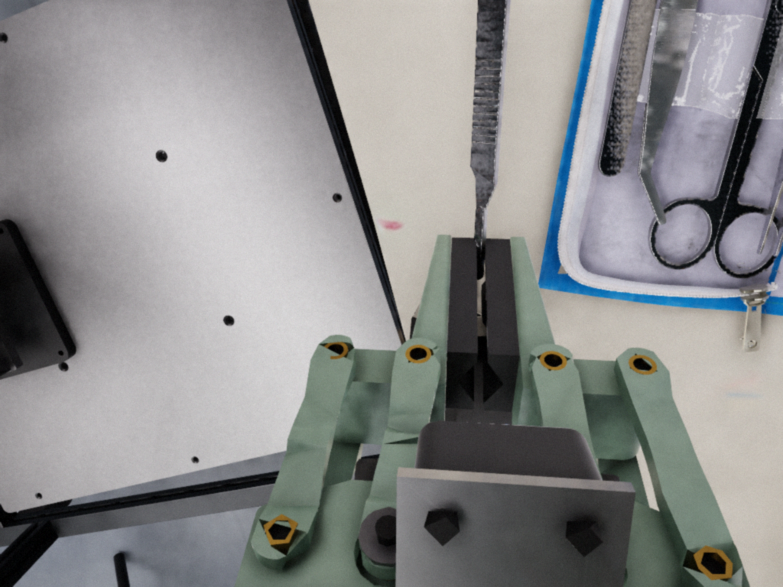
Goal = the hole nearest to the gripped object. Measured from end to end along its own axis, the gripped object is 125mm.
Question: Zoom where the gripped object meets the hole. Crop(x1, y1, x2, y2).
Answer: crop(420, 190, 570, 340)
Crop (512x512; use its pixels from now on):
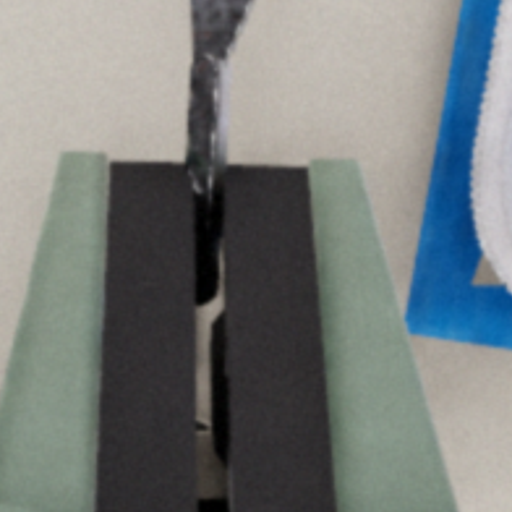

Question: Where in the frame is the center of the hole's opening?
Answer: (180, 423)

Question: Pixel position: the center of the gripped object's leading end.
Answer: (197, 305)

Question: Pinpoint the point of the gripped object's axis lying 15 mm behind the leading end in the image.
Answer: (206, 143)

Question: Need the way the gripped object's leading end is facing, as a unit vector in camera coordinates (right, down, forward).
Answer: [-0.01, 0.95, 0.33]

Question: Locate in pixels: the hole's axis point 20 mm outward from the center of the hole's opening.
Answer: (207, 211)

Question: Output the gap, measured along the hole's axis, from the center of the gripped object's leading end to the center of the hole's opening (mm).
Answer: 11

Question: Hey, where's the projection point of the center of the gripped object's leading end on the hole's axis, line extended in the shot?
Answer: (194, 312)

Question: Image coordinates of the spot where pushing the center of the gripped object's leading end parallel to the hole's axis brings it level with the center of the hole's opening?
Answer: (183, 415)

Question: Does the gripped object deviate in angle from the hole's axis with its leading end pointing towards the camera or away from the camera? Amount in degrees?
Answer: 1.7 degrees away

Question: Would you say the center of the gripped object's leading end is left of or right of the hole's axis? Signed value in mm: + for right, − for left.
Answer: 0

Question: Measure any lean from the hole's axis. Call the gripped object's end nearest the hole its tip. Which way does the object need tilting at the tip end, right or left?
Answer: Left

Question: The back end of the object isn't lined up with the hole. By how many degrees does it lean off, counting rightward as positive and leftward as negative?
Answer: -3.9°

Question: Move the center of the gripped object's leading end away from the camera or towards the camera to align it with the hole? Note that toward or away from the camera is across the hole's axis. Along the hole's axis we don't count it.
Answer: towards

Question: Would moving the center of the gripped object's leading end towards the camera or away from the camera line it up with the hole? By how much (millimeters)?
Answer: 2 mm towards
